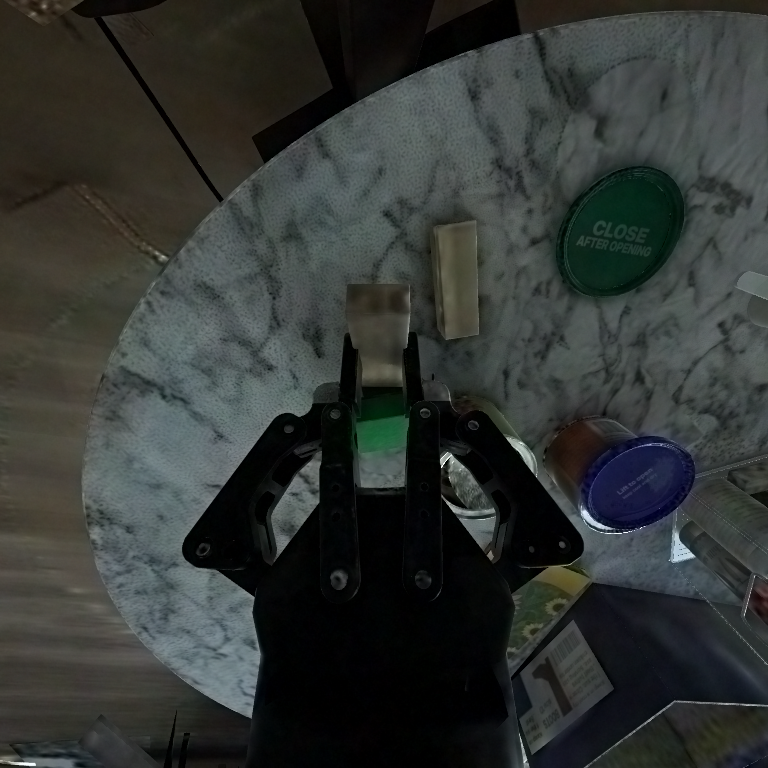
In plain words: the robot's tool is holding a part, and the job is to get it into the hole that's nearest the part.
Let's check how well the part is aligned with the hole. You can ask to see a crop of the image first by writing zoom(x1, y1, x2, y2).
zoom(220, 230, 430, 440)
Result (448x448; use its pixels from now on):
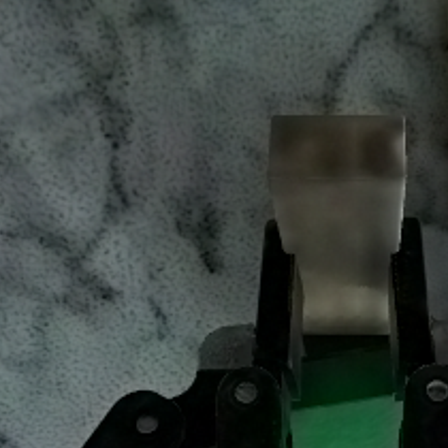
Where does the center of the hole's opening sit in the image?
[341, 324]
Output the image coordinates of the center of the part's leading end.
[347, 311]
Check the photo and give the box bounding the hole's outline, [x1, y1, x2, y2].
[291, 291, 393, 358]
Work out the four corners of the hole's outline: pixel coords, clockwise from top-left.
[291, 306], [384, 291], [393, 342], [296, 358]
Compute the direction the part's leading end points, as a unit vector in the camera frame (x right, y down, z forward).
[0.02, 0.38, 0.93]
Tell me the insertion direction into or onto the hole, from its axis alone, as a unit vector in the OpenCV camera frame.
[0.09, 0.50, 0.86]
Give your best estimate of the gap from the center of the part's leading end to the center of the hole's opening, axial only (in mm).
1.9 mm
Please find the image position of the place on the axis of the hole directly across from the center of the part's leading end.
[340, 320]
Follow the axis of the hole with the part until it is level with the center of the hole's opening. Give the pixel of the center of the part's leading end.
[347, 314]
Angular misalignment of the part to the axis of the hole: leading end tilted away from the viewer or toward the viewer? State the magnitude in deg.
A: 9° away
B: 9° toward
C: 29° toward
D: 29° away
A
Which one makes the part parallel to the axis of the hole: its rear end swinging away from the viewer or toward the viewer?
Away
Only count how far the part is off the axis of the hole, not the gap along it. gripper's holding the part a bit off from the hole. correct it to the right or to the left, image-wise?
to the left
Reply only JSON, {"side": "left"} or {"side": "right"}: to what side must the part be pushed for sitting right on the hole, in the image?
{"side": "left"}
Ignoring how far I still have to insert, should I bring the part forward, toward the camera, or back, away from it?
I should bring it forward.
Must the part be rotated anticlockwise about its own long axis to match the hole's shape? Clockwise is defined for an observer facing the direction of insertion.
Yes
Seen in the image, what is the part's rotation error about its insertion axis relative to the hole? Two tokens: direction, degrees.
clockwise 8
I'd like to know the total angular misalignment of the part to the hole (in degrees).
9°
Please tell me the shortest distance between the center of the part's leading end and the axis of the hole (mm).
3.5 mm
